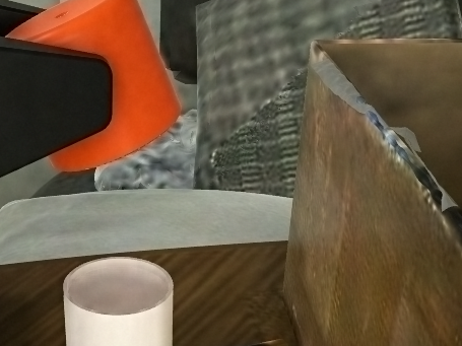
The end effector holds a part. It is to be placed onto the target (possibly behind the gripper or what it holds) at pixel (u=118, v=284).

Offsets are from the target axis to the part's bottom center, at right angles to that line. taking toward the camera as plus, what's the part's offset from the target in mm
+1.9 mm

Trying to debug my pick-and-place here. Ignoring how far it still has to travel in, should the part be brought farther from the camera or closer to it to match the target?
Farther

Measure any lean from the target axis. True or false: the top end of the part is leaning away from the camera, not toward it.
True

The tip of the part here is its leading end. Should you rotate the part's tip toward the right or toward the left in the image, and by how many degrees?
Toward the left, 22.3°

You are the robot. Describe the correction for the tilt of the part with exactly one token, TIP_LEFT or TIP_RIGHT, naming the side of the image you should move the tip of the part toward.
TIP_LEFT
